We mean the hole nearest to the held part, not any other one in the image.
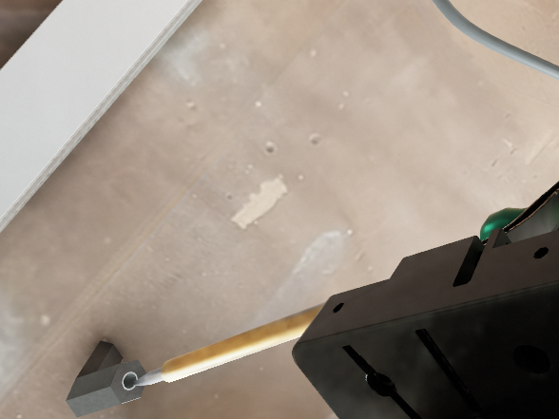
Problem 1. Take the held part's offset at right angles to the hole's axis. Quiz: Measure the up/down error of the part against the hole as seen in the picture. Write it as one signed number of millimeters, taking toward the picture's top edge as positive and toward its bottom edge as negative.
-1.9 mm
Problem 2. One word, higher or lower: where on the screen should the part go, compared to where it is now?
higher
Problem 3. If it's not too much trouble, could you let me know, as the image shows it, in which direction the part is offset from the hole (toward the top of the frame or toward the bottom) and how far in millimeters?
Toward the bottom of the frame, 1.9 mm
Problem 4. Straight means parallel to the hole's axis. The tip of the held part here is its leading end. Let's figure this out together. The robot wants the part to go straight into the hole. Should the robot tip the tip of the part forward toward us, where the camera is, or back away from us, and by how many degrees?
Forward toward us, 5 degrees.
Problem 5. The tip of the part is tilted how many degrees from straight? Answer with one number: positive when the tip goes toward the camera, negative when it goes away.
-5°
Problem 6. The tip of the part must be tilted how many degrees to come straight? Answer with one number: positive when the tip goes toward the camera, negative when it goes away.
+5°
